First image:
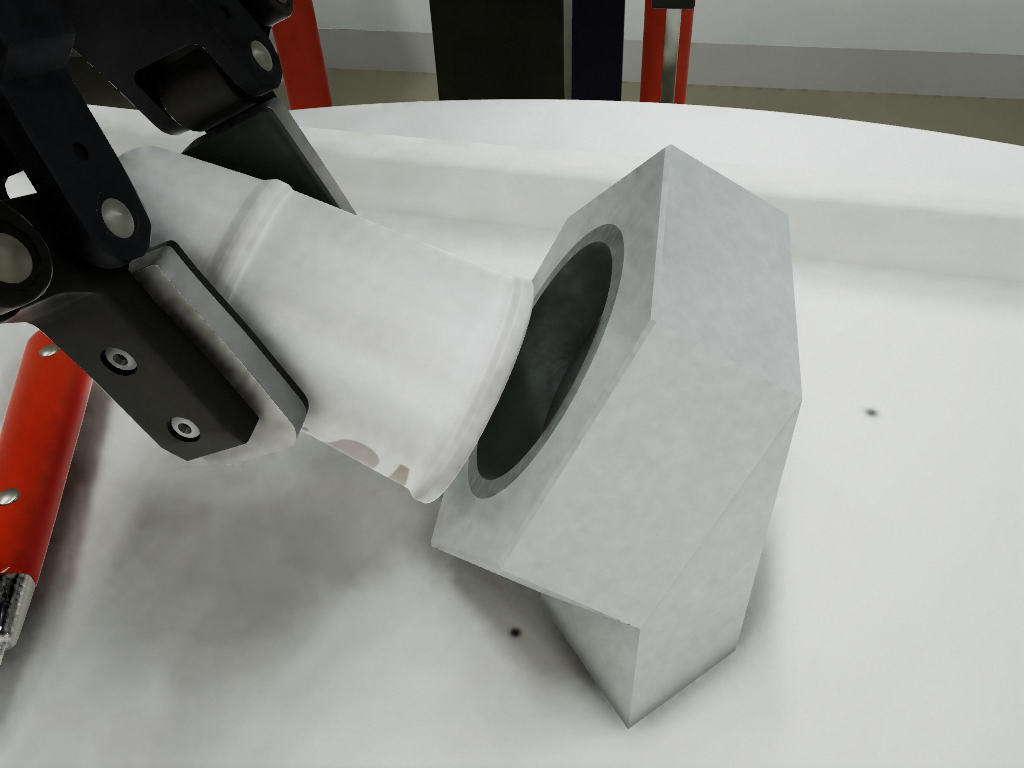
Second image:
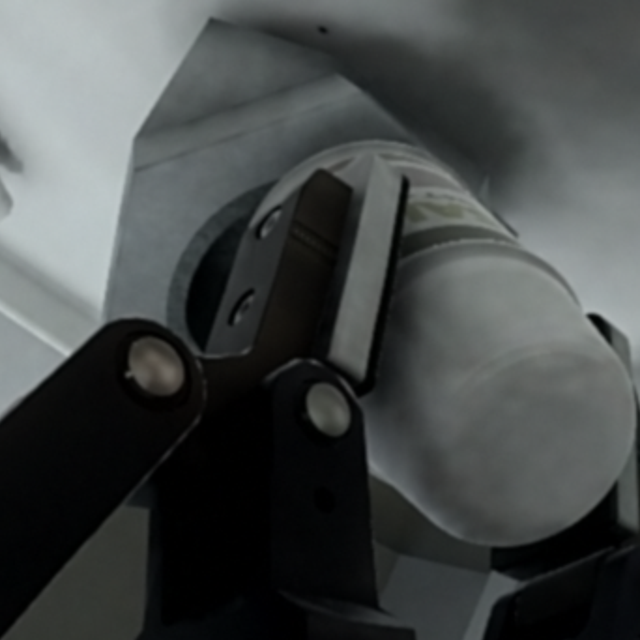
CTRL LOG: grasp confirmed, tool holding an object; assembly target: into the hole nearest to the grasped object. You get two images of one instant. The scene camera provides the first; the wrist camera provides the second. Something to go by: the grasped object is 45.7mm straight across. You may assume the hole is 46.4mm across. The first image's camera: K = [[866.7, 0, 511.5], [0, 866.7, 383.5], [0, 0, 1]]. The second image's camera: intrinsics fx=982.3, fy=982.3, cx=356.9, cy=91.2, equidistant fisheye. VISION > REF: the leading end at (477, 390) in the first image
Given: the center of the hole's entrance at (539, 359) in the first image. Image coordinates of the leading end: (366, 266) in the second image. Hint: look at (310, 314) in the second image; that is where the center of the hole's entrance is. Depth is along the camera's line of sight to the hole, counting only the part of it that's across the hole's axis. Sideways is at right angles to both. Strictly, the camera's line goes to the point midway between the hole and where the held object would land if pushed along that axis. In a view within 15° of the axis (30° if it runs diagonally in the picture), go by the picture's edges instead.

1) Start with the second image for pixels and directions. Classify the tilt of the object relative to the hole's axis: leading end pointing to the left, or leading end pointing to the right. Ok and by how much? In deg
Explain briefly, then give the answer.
Leading end at (366, 266)
50 mm back along its center line: (471, 381)
If it were straight, that would be at (454, 388)
The difference has a component of 19.2 px to the right
At about 7.58 px/mm, that's 19.2 / 7.58 = 2.5 mm
Its back end leans asin(2.5 / 50) = 3° that way, so its leading end points to the left
So: left, 3 degrees
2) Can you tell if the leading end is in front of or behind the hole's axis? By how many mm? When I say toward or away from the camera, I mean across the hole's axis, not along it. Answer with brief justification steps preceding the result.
The second image: leading end at (366, 266), hole at (310, 314)
The first image: leading end at (477, 390), hole at (539, 359)
Let g be the gap along the axis, d the offset away from the second image's camera, and s the offset to the right in the second image
s ≈ 13.1 mm
In the second image it looks -3.5 mm out along the axis: 0.41 g + 0.91 d - 0.08 s = -3.5
In the first image it looks 7.7 mm out along the axis: 0.96 g + 0.12 d + 0.24 s = 7.7
Solving: g = 5.4 mm, d = -5.1 mm
So: in front, 5.1 mm
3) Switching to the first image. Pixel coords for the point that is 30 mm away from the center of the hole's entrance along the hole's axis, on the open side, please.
(386, 281)
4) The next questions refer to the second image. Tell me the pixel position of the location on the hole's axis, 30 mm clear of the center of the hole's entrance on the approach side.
(345, 385)
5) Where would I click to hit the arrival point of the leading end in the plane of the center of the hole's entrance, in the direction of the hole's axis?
(359, 256)
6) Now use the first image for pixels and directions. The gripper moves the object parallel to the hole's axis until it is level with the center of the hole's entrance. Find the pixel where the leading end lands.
(502, 402)
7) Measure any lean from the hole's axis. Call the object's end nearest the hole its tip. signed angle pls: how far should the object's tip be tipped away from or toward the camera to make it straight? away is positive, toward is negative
+3°
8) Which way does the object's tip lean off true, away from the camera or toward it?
Toward
